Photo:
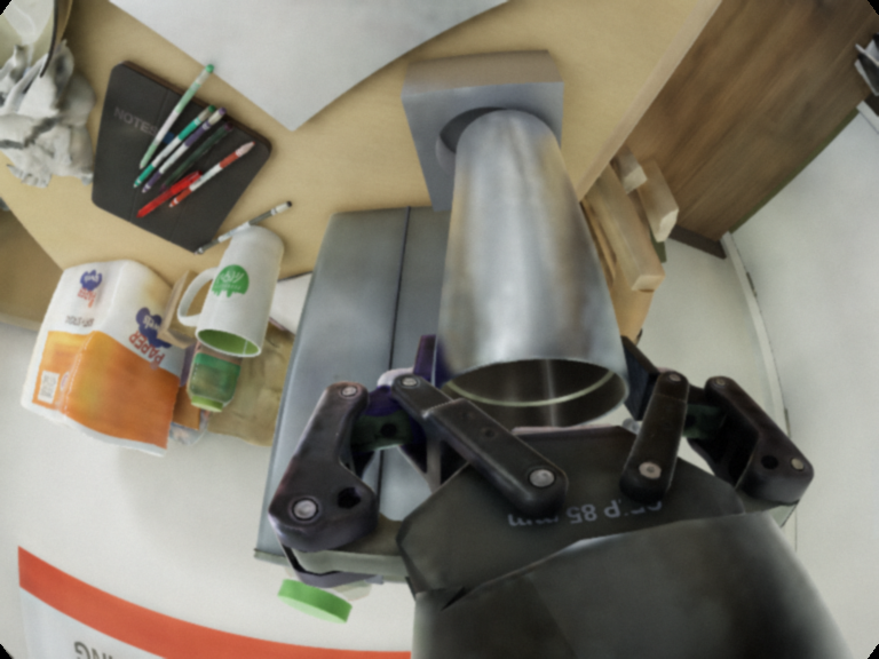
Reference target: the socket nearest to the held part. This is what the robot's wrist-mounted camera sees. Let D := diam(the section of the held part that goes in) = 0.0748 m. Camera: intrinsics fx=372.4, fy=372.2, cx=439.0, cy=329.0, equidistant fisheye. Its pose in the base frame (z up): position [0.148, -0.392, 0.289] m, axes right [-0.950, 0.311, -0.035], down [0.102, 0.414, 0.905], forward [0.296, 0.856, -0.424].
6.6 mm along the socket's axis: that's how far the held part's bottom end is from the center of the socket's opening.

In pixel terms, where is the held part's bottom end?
(507, 154)
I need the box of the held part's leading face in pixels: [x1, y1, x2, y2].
[457, 109, 557, 193]
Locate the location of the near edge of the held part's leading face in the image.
(502, 109)
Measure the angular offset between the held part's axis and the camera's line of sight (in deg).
30 degrees
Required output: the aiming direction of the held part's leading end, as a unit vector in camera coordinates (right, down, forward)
[0.07, -0.84, 0.55]
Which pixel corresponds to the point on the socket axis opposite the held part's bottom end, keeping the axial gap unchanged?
(489, 156)
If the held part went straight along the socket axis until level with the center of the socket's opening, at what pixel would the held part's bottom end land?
(506, 149)
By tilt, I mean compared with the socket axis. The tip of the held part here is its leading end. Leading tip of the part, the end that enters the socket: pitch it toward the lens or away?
Toward the lens
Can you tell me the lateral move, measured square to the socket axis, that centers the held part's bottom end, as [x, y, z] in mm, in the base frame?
[13.2, -0.6, 0.0]
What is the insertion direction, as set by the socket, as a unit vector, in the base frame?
[0.00, 0.00, -1.00]
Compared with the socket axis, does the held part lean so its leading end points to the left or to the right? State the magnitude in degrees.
0 degrees
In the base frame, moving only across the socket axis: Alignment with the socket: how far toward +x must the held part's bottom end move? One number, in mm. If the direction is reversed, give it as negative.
13.2
